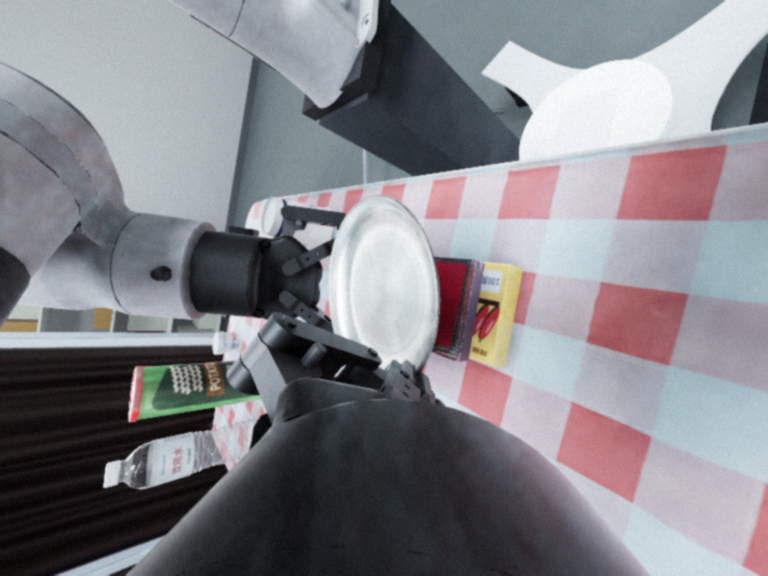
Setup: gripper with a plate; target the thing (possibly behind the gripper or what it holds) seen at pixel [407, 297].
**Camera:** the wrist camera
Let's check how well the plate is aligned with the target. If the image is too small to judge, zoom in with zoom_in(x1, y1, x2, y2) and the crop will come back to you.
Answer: zoom_in(250, 120, 630, 500)
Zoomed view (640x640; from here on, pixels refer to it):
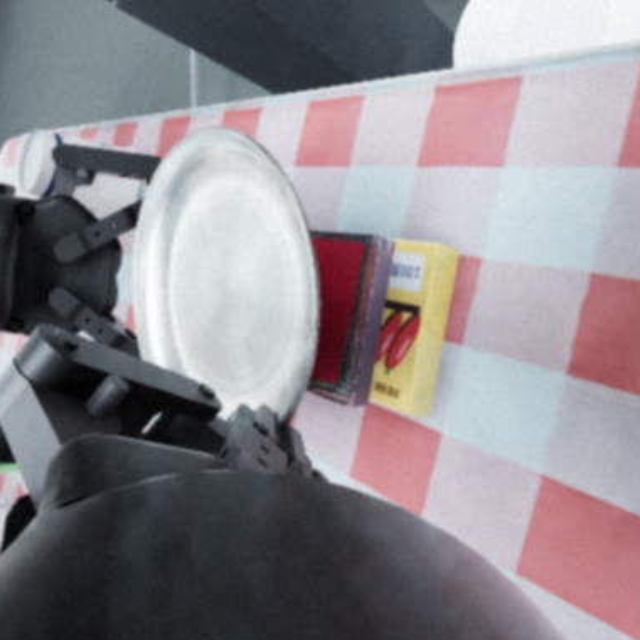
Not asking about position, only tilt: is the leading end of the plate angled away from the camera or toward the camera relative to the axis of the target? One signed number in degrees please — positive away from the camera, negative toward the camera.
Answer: -7
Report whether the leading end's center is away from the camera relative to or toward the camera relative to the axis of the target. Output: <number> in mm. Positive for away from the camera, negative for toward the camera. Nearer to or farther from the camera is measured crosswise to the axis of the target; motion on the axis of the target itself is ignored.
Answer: -19.3
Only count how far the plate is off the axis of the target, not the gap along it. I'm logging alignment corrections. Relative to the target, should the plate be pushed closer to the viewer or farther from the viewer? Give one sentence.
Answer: It should be pushed farther from the viewer.
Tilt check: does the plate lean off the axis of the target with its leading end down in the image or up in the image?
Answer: Up
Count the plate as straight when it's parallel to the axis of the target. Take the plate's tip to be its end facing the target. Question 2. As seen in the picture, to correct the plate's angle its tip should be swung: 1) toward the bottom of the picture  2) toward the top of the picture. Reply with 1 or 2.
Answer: 1
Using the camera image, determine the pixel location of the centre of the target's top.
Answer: x=265, y=299
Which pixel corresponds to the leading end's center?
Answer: x=227, y=293
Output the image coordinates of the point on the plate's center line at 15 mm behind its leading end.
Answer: x=199, y=294
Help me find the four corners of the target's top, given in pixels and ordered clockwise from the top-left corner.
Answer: x=205, y=220, x=384, y=234, x=351, y=409, x=183, y=343
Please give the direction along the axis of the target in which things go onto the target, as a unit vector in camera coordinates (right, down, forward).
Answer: [0.73, 0.11, 0.67]
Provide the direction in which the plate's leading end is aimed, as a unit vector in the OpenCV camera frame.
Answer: [0.82, -0.03, 0.57]
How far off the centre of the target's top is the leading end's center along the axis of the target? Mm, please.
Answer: 46.3 mm
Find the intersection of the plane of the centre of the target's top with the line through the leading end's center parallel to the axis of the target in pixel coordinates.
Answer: x=293, y=301
